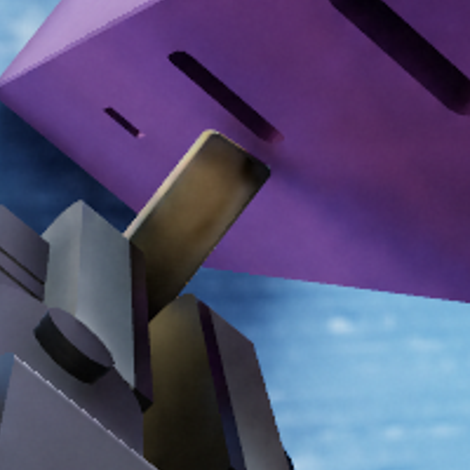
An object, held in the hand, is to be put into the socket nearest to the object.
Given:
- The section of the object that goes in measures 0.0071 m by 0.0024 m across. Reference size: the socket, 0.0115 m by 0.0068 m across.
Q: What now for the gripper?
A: Turn the object 8.2 deg anticlockwise, as seen from its tail end. Shift the object 0.004 m to the left and 0.008 m nearer to the camera. Then guide it straight in.
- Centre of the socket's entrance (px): [225, 97]
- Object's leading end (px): [243, 145]
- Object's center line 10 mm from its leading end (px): [174, 234]
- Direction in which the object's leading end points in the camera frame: [0.61, -0.79, 0.08]
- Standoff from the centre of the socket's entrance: 0.000 m
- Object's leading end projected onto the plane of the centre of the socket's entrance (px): [247, 141]
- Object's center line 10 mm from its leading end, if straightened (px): [174, 234]
